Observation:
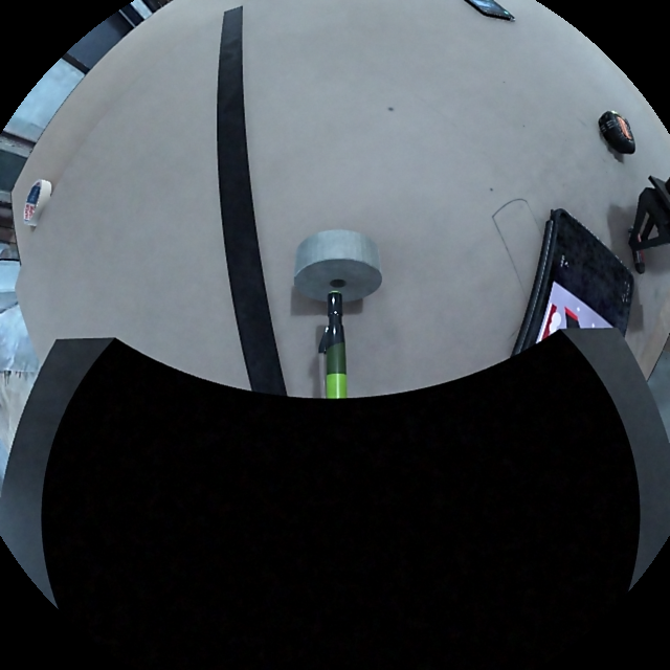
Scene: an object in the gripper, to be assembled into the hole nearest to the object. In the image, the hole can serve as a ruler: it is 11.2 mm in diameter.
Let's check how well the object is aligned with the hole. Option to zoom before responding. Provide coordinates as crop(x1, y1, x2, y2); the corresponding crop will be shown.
crop(280, 250, 390, 360)
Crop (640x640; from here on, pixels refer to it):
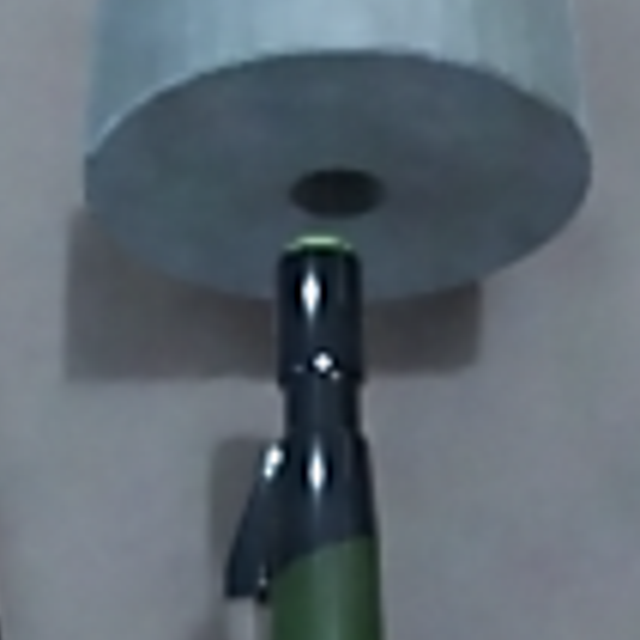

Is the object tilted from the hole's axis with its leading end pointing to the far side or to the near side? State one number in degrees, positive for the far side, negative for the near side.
0

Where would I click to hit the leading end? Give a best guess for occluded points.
(318, 249)

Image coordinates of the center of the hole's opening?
(338, 193)

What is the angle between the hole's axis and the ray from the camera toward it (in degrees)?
60°

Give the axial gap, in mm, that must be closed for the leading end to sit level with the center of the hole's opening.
6.9 mm

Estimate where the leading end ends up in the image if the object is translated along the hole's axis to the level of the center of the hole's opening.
(317, 194)

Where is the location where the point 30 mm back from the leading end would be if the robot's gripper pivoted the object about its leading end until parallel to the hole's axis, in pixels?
(323, 514)

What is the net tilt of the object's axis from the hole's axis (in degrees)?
0°

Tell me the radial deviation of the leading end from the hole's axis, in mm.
2.3 mm
